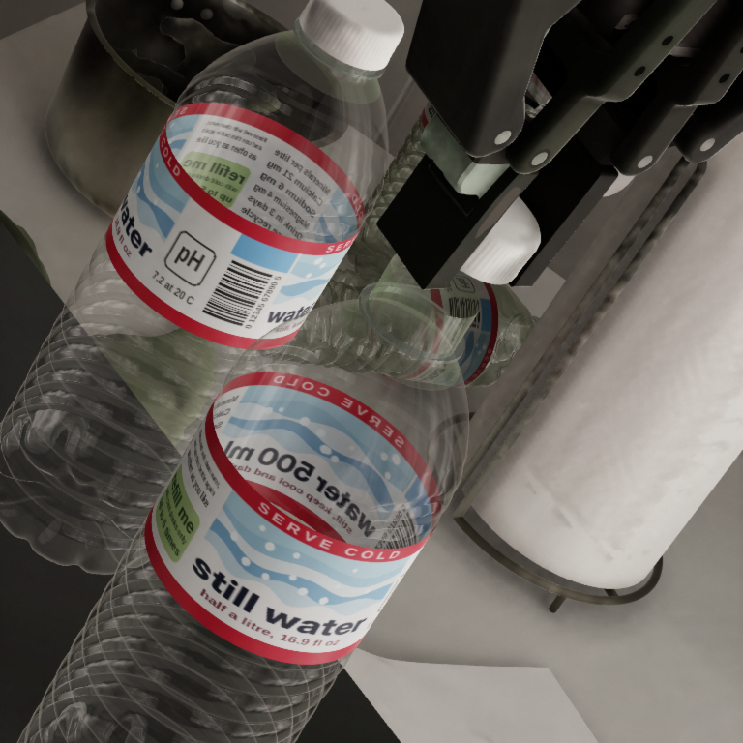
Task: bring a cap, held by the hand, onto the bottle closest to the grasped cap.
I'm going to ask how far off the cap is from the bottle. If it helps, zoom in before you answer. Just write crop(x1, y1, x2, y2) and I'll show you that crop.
crop(260, 180, 500, 420)
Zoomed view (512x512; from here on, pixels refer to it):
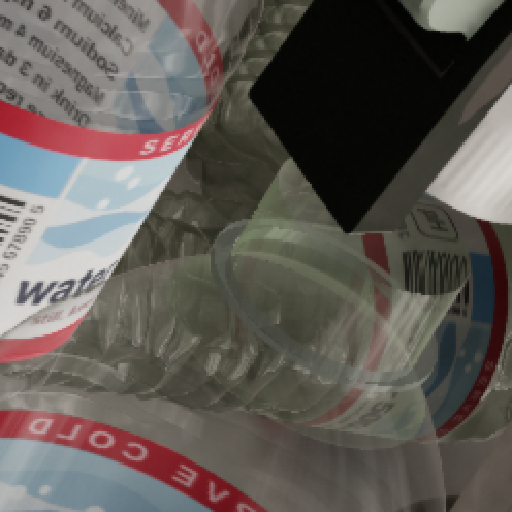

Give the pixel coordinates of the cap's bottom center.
[445, 131]

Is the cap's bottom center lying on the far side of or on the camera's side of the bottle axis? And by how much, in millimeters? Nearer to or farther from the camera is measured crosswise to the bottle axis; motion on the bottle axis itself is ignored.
3.6 mm to the far side

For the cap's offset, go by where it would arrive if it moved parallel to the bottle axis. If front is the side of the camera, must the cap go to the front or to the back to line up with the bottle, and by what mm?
To the front, 3.6 mm.

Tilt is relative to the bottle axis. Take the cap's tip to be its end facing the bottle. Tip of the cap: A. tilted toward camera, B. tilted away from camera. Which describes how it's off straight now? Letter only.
B

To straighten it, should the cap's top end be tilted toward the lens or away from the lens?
Away from the lens, 2 degrees.

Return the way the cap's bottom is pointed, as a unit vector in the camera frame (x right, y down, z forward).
[-0.55, 0.66, 0.52]

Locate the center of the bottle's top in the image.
[327, 298]

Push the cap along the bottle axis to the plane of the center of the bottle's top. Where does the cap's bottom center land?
[345, 290]

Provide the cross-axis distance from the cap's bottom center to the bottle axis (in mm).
3.8

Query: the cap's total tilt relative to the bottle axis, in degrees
7
